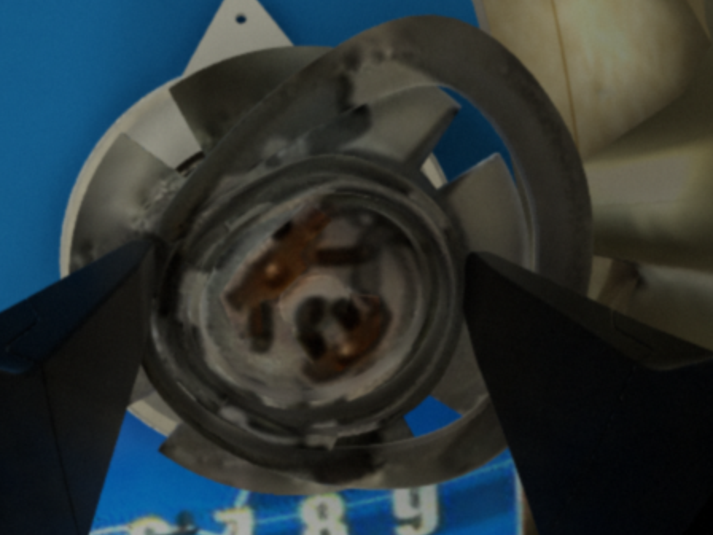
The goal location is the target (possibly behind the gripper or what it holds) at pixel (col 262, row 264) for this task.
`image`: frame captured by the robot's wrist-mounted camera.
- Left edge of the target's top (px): (58, 260)

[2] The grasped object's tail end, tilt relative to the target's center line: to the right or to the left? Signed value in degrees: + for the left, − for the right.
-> 0
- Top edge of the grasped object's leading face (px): (307, 47)

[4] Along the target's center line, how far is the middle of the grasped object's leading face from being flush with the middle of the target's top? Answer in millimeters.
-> Can't tell exactly when looking along the axis: about 14 to 30 mm. A look from the side would help.

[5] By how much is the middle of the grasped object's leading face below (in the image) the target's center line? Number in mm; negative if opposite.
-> 3.0

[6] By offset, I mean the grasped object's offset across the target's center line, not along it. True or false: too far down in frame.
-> True
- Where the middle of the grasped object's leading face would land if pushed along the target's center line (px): (296, 276)
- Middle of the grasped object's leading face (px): (306, 288)
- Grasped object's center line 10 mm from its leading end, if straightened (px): (311, 294)
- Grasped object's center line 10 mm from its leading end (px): (311, 301)
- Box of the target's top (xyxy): [59, 58, 463, 460]
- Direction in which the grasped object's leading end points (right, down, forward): [-0.01, -0.02, 1.00]

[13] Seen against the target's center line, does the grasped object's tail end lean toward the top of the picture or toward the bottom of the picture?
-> Down

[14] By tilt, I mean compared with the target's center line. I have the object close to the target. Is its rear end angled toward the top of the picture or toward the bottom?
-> Bottom
